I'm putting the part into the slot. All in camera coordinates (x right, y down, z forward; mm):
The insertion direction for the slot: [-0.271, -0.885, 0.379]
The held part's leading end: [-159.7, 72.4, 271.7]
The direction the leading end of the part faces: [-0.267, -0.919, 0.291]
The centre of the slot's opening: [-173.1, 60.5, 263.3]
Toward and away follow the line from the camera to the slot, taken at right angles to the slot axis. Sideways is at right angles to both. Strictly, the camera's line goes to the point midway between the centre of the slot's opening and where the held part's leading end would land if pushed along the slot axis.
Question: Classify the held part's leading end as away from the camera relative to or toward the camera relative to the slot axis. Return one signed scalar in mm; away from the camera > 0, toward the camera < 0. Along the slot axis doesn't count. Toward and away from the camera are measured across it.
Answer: 5.6
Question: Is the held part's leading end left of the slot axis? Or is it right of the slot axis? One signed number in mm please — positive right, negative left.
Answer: 15.4
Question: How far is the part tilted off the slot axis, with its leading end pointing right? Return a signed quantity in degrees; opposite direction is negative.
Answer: -2
